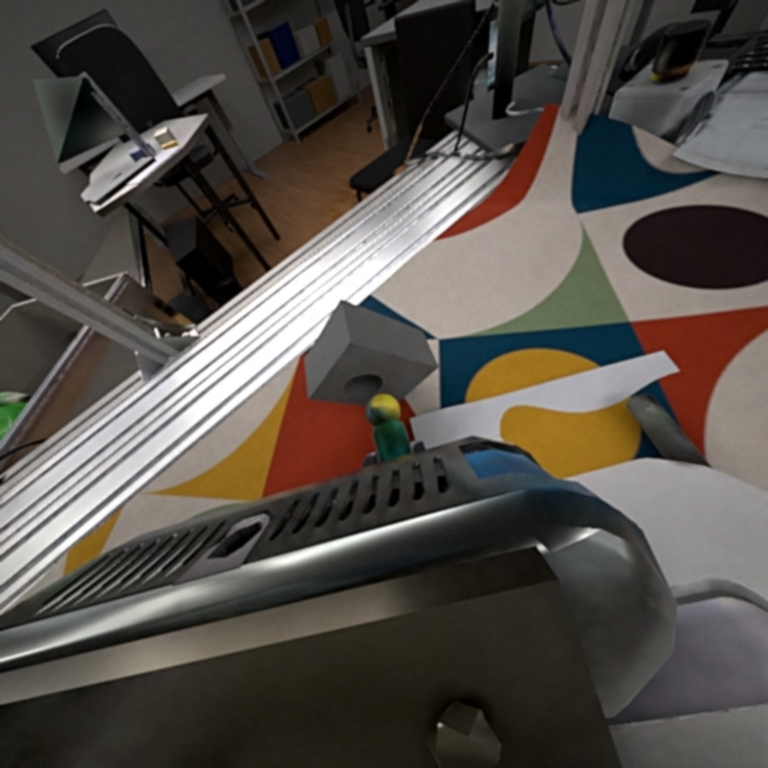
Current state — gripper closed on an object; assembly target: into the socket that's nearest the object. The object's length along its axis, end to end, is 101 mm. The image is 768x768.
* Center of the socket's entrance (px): (363, 386)
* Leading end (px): (378, 395)
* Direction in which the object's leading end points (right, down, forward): [-0.28, -0.91, 0.31]
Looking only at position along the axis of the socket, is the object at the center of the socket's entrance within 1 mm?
No
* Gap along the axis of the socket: 11 mm
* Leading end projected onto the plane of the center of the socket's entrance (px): (374, 383)
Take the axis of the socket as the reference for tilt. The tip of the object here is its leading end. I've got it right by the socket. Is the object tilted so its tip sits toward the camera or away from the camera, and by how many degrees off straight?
Tip toward the camera, 14°
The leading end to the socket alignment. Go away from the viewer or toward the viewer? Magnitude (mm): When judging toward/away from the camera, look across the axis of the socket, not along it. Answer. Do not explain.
0 mm
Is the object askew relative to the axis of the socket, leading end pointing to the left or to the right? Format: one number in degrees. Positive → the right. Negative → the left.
-2
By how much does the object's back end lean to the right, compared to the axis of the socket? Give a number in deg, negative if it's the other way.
2
